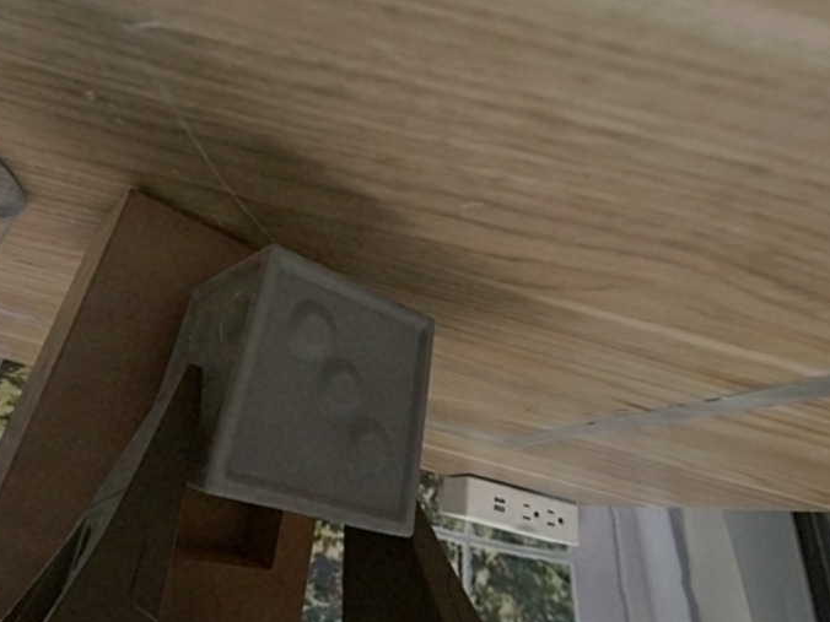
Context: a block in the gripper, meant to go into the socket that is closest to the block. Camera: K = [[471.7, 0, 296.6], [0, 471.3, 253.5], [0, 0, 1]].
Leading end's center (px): (243, 392)
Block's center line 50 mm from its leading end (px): (331, 389)
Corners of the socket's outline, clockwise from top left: (173, 357), (303, 402), (272, 570), (111, 549)
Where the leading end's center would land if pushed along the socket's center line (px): (224, 393)
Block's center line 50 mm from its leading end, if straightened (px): (345, 383)
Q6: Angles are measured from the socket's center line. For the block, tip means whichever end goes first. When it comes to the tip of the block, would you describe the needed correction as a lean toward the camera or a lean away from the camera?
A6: Toward
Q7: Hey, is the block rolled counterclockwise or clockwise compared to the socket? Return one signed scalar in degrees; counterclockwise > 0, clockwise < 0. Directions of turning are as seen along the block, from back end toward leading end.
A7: 0
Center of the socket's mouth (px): (223, 464)
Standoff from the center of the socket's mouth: 0.0136 m
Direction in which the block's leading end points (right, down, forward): [-0.52, 0.25, 0.82]
